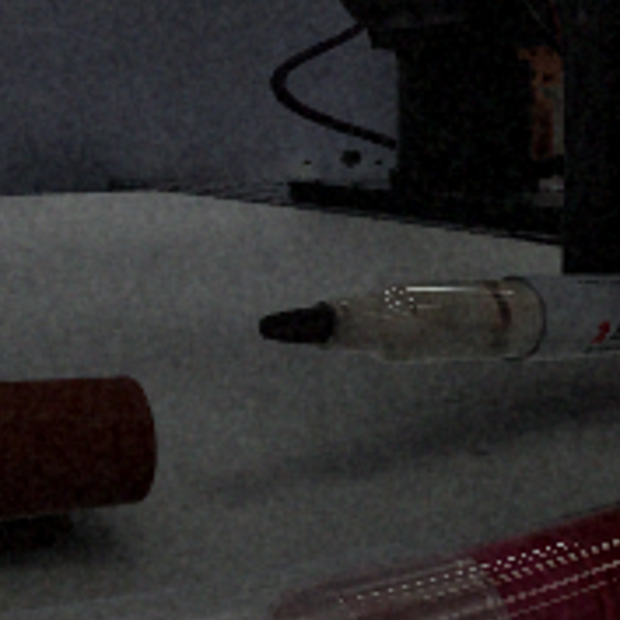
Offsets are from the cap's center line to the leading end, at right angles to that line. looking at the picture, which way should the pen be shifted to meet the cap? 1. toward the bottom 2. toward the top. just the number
1
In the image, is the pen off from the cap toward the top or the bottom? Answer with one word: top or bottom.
top
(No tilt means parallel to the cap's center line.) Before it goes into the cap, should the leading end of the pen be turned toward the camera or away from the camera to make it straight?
away
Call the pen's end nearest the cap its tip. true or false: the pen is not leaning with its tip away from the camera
true
